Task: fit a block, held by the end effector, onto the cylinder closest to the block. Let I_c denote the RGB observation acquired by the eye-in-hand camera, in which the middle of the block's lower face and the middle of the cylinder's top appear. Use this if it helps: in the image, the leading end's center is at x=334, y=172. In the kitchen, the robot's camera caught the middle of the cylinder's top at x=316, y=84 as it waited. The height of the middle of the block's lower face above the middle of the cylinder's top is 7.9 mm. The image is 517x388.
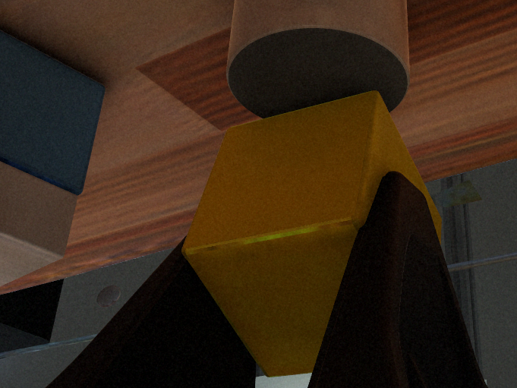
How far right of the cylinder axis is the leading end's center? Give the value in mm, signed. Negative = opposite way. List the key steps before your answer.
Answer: Leading end at x=334, y=172, cylinder at x=316, y=84
Gap along the axis ≈ 7.9 mm
Pushed straight on, it lands at x=335, y=133
Its miss has a component of 19.8 px right
Scale that way ≈ 5.82 px/mm
Offset = 19.8 / 5.82 = 3.4 mm
Answer: 3.4
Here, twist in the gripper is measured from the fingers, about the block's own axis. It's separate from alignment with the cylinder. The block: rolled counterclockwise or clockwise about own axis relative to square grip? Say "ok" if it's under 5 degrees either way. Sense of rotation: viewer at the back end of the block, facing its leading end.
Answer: ok
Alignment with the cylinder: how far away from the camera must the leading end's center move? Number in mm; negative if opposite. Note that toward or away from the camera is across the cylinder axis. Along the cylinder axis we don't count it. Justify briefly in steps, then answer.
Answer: Leading end at x=334, y=172, cylinder at x=316, y=84
Gap along the axis ≈ 7.9 mm
Pushed straight on, it lands at x=335, y=133
Its miss has a component of 47.9 px away from the camera
Scale that way ≈ 3.18 px/mm
Offset = 47.9 / 3.18 = 15.1 mm
Answer: -15.1
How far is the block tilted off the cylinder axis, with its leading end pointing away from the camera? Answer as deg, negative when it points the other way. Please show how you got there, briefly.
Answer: If it were straight, the block would be seen about 61° from end-on
It's seen about 43° from end-on
Its back end leans 61 - 43 = 18° toward the camera, so its leading end points away from the camera
Answer: 18
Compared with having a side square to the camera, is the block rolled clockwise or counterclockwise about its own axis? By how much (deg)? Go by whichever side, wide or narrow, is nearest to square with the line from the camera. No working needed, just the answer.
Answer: counterclockwise, 32 degrees
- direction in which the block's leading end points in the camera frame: [0.22, -0.54, 0.81]
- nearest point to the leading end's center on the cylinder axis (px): x=315, y=125
